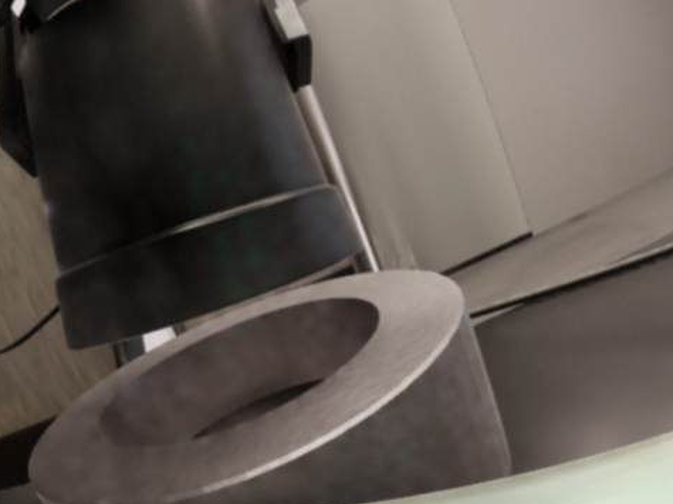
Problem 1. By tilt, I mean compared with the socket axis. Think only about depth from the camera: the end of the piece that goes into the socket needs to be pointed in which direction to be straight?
Away from the camera

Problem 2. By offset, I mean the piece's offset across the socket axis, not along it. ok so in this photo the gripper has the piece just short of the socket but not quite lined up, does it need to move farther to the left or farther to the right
farther to the left

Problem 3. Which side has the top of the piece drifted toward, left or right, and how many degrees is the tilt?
Right, 4°

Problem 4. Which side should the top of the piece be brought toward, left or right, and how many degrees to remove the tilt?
Left, 4°

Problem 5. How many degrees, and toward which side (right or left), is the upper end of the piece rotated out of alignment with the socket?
4° to the right

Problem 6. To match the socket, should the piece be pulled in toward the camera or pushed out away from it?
Pushed out
